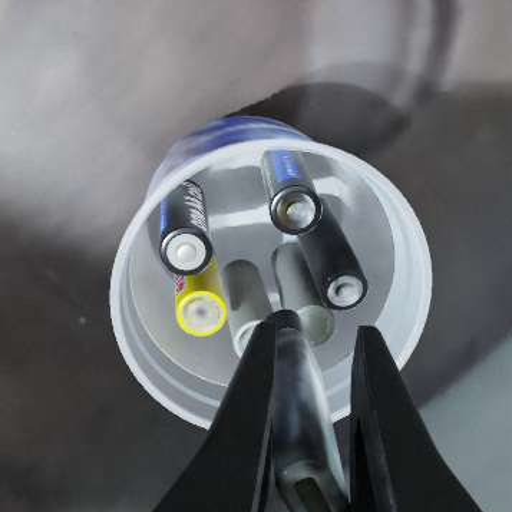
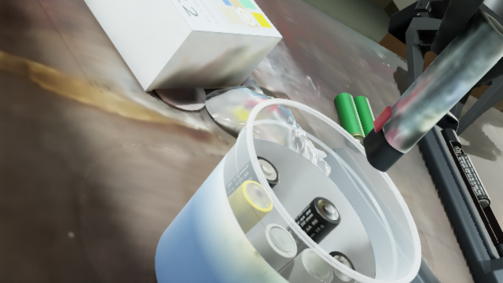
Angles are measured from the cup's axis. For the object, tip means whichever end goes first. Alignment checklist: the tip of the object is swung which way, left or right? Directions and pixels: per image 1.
right
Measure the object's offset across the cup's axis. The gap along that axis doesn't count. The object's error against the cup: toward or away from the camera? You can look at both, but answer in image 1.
Away
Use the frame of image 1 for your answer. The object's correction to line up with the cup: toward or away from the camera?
Toward
